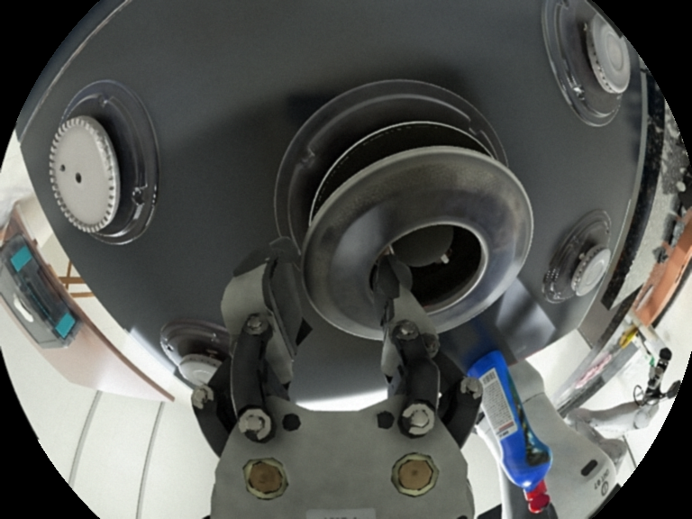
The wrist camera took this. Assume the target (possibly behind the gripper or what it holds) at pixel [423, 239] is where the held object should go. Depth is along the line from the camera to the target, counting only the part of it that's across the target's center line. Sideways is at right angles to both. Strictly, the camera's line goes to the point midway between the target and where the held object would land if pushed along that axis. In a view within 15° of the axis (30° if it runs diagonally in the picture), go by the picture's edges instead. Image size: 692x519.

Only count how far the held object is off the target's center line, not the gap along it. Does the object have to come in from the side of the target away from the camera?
Yes

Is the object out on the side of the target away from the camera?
Yes

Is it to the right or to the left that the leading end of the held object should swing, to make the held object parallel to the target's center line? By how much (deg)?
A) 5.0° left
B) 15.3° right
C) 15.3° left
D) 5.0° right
A

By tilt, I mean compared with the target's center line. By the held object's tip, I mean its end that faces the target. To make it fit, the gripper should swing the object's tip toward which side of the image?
Left

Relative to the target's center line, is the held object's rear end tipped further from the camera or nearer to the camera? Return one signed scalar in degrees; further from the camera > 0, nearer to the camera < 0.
+4.3

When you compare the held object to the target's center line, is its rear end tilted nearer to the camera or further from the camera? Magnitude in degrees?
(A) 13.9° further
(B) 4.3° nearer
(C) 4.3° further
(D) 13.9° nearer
C

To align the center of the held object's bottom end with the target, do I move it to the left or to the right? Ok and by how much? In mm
7.6 mm right
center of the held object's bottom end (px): (427, 271)
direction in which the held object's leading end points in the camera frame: [-0.05, -0.65, 0.76]
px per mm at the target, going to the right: 1.6
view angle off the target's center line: 36.9°
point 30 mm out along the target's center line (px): (443, 269)
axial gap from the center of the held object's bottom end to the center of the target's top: 20.3 mm
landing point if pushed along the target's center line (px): (416, 251)
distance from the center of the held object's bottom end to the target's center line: 8.8 mm
